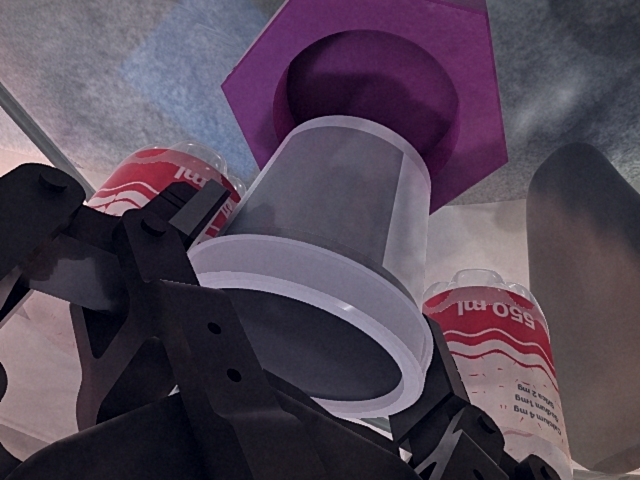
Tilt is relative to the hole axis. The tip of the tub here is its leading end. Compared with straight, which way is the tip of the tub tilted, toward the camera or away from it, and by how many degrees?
Toward the camera, 11°

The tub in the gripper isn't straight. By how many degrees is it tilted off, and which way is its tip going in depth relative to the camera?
11°, tip toward the camera

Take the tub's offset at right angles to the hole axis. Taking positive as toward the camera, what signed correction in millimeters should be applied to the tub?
+14.9 mm

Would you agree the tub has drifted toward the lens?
No

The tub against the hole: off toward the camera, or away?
away

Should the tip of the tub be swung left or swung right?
It should be swung left.

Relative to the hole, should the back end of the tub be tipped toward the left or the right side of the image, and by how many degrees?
Toward the right side, 5 degrees

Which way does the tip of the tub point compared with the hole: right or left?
Right
